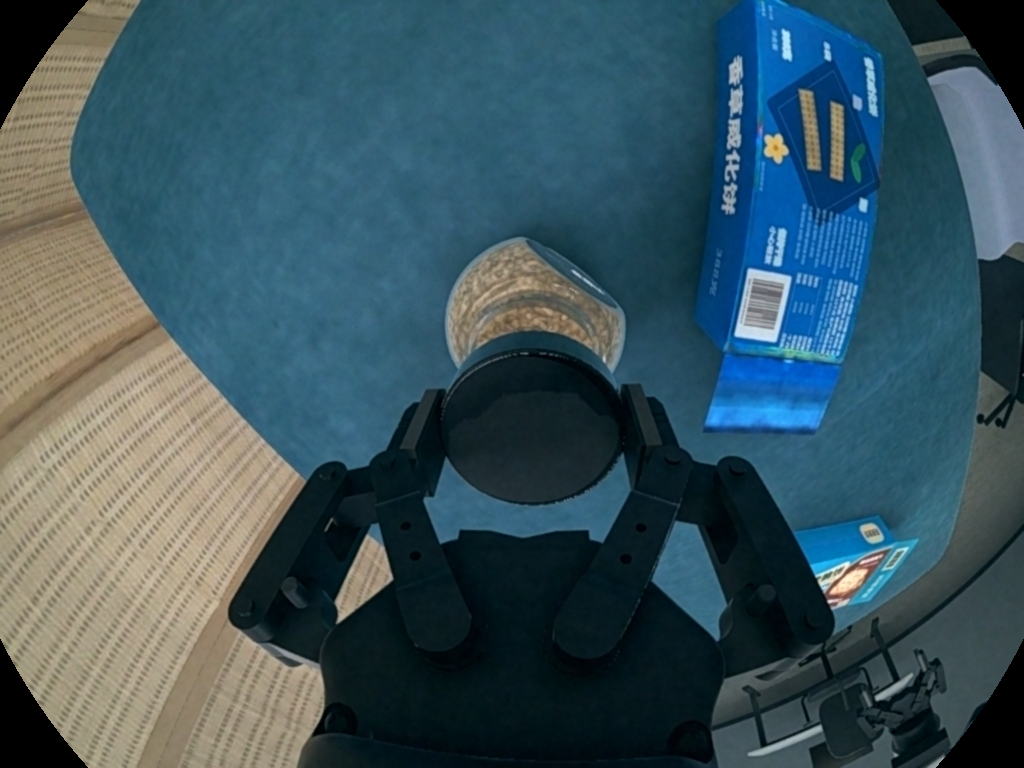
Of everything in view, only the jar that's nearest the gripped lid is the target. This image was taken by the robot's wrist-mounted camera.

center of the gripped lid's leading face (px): [534, 411]
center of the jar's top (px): [532, 369]
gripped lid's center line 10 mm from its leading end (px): [533, 425]
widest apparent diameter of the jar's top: 141 px
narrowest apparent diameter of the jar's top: 127 px
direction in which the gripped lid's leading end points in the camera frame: [0.08, -0.45, 0.89]
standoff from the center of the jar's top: 22 mm
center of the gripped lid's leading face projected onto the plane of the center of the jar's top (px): [535, 384]
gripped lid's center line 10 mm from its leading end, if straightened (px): [533, 425]
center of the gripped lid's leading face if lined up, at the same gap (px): [530, 395]

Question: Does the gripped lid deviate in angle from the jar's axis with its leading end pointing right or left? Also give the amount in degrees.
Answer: 0°

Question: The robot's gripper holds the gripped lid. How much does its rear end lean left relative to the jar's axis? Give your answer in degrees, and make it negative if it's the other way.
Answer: 0

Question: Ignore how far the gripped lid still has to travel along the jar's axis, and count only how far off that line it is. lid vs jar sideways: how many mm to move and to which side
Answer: 2 mm, left

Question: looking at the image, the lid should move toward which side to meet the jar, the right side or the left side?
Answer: the left side

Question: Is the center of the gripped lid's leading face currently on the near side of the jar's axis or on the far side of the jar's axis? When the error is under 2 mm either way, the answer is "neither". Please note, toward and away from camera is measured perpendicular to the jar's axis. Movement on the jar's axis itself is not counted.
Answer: far side

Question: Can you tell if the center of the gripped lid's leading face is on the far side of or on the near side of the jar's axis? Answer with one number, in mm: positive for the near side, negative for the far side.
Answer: -7
